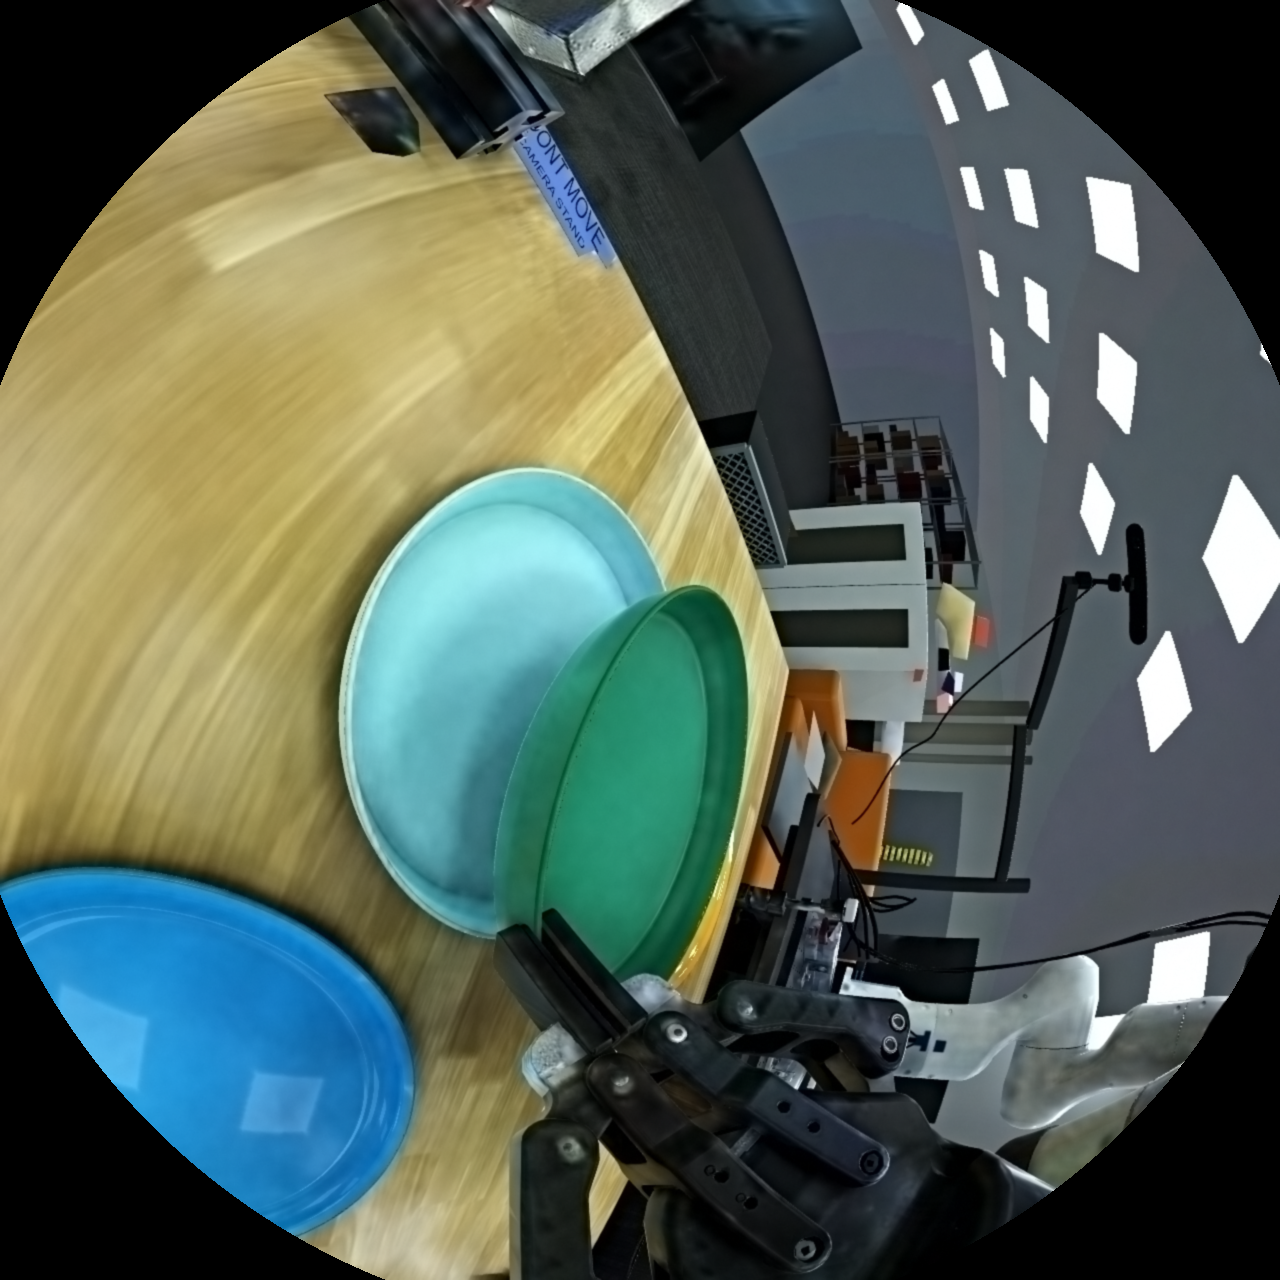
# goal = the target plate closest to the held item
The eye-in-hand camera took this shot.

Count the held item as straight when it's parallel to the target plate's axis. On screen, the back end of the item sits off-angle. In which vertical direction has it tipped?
Down

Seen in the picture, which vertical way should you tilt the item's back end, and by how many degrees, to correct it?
Up, 3.2°

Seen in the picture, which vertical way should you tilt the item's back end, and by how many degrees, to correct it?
Up, 3.2°

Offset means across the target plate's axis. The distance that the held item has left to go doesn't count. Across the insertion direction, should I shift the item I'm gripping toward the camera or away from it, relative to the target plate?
I should shift it toward the camera.

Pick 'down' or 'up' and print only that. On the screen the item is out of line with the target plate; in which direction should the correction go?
up

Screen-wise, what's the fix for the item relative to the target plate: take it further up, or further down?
Take it further up on the screen.

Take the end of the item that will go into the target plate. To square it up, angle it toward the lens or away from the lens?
Away from the lens

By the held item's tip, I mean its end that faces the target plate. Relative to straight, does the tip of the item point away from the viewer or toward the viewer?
toward
